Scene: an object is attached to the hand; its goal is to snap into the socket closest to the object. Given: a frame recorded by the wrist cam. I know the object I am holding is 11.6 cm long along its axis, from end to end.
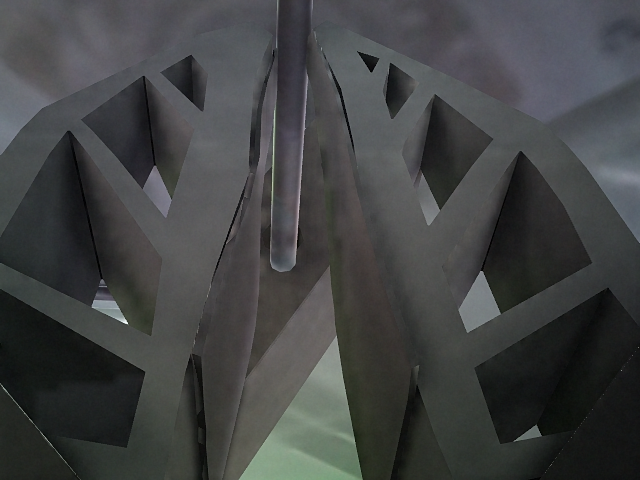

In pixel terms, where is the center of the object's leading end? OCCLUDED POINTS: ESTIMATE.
(282, 262)

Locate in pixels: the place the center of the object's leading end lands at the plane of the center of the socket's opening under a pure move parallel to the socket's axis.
(282, 266)

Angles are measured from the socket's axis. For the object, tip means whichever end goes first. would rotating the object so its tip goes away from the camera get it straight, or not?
yes

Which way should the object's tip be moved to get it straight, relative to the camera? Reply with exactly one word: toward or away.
away

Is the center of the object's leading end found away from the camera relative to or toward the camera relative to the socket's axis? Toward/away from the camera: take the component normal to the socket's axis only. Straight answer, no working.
toward

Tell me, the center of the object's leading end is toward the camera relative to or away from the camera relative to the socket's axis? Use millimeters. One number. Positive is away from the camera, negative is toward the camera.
-6.8

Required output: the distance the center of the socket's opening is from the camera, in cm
13.8 cm

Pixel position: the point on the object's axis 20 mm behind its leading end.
(286, 182)

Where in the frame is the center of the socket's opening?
(282, 237)
